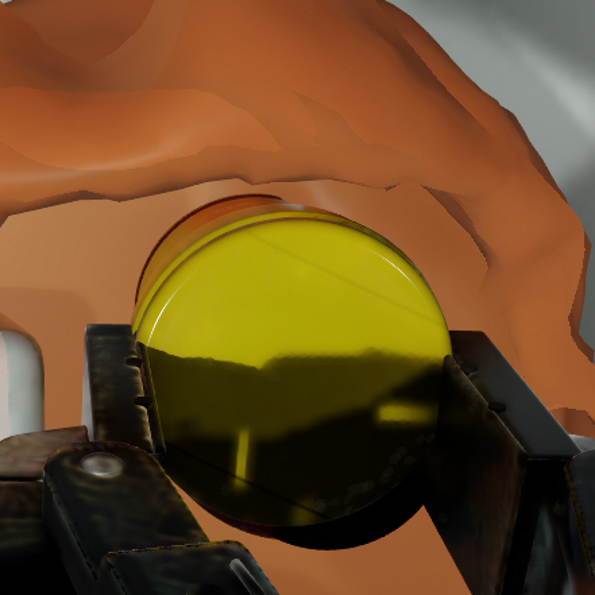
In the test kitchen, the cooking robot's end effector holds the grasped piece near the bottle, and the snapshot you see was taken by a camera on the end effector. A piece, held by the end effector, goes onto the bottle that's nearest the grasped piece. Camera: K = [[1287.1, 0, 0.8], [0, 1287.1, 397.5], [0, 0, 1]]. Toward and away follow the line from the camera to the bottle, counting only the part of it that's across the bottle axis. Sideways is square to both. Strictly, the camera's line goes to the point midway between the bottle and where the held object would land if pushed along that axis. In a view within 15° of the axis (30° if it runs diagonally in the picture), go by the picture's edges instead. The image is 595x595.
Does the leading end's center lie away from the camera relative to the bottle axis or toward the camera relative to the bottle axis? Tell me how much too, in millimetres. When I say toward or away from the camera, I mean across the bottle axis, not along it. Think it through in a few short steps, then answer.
Leading end at (275,351), bottle at (331,444)
Gap along the axis ≈ 8.1 mm
Pushed straight on, it lands at (267,338)
Its miss has a component of 123.9 px toward the camera
Scale that way ≈ 6.73 px/mm
Offset = 123.9 / 6.73 = 18.4 mm
=> toward, 18.4 mm
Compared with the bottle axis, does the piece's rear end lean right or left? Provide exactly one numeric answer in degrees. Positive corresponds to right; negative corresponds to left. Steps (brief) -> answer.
Leading end at (275,351)
10 mm back along its center line: (286,370)
If it were straight, that would be at (286,369)
The difference has a component of 0.8 px left
At about 7.98 px/mm, that's 0.8 / 7.98 = 0.1 mm
Its rear end leans asin(0.1 / 10) = 1° that way, so its leading end points right
=> -1
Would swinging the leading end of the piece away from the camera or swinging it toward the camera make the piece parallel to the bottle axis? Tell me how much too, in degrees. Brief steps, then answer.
If it were straight, the piece would be seen about 15° from end-on
It's seen about 16° from end-on
Its rear end leans 16 - 15 = 1° away from the camera, so its leading end points toward the camera
=> away, 1 deg
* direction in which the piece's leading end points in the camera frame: [0.06, -0.28, 0.96]
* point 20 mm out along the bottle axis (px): (360,490)
